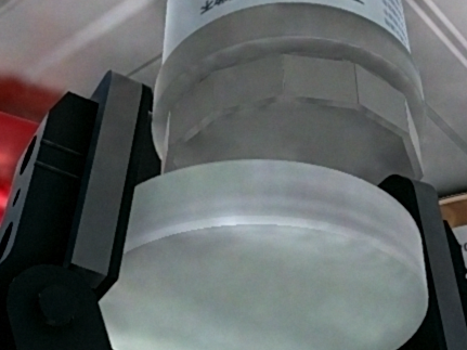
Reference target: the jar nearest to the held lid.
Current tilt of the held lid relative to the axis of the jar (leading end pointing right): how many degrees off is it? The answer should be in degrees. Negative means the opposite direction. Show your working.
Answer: Leading end at [254, 256]
10 mm back along its center line: [254, 312]
If it were straight, that would be at [255, 312]
The difference has a component of 0.5 px left
At about 6.54 px/mm, that's 0.5 / 6.54 = 0.1 mm
Its tail end leans asin(0.1 / 10) = 1° that way, so its leading end points right
Answer: 1
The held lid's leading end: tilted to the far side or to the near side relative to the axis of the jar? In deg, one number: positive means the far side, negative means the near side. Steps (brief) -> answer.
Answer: Leading end at [254, 256]
10 mm back along its center line: [254, 312]
If it were straight, that would be at [255, 312]
The difference has a component of 0.7 px to the far side
At about 3.2 px/mm, that's 0.7 / 3.2 = 0.2 mm
Its tail end leans asin(0.2 / 10) = 1° that way, so its leading end points to the near side
Answer: -1
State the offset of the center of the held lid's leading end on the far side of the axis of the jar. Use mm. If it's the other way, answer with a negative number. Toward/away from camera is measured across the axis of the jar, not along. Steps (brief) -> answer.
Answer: Leading end at [254, 256], jar at [290, 183]
Gap along the axis ≈ 19.4 mm
Pushed straight on, it lands at [253, 160]
Its miss has a component of 23.4 px to the near side
Scale that way ≈ 3.5 px/mm
Offset = 23.4 / 3.5 = 6.7 mm
Answer: -6.7
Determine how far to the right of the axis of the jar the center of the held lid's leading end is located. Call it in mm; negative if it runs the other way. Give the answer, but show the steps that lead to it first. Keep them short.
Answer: Leading end at [254, 256], jar at [290, 183]
Gap along the axis ≈ 19.4 mm
Pushed straight on, it lands at [253, 160]
Its miss has a component of 36.5 px left
Scale that way ≈ 5.76 px/mm
Offset = 36.5 / 5.76 = 6.3 mm
Answer: -6.3
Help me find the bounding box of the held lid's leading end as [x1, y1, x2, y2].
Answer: [90, 157, 420, 331]
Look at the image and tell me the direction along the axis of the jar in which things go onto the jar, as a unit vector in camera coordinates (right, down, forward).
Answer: [0.00, -0.81, 0.59]
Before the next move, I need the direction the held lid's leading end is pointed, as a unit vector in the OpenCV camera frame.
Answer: [0.01, -0.82, 0.58]
